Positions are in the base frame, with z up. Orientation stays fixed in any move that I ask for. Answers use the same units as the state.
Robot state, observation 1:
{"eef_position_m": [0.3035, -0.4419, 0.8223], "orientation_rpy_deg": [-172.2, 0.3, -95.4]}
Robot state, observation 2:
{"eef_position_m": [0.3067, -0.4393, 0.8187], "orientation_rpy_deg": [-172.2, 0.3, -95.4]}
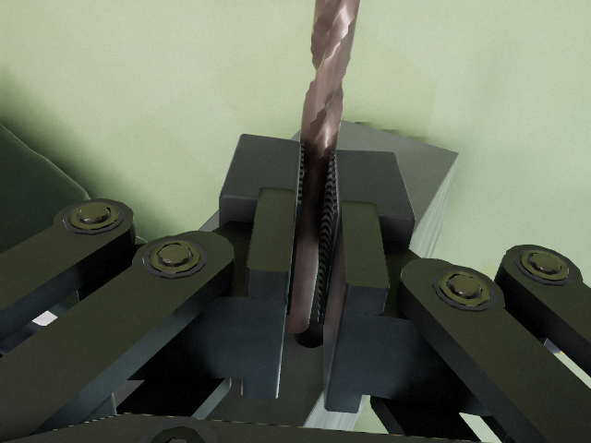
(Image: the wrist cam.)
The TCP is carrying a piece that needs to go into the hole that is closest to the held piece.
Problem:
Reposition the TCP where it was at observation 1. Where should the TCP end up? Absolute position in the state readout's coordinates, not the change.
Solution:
[0.3035, -0.4419, 0.8223]
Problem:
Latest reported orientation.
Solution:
[-172.2, 0.3, -95.4]
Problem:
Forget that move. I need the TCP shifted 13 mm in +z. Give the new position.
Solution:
[0.3067, -0.4393, 0.8317]
